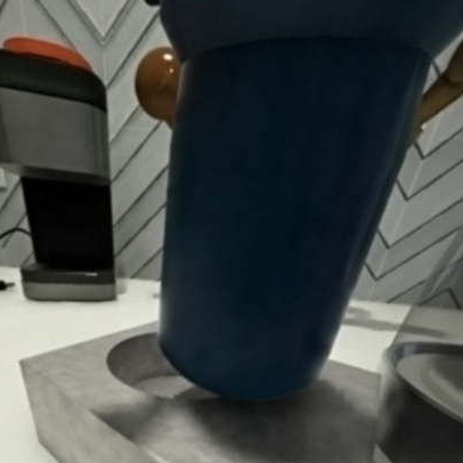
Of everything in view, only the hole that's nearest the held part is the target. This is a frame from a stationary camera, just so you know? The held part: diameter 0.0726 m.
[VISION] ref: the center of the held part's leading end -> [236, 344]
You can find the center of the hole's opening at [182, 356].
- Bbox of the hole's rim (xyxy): [106, 331, 257, 399]
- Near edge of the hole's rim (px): [168, 398]
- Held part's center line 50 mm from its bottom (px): [262, 223]
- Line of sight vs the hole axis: 65 deg
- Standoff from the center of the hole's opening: 0.0112 m
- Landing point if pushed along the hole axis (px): [233, 365]
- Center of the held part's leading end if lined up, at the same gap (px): [183, 335]
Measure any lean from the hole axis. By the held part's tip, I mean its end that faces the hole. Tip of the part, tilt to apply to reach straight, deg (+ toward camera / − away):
15°
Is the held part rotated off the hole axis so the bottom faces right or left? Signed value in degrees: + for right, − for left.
0
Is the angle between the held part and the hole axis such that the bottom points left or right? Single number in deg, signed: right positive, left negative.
0
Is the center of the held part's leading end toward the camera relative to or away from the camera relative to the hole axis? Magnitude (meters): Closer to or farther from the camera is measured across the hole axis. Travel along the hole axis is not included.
Toward, 0.0035 m
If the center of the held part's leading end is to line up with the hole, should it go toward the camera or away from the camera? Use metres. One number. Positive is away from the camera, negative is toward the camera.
0.0035
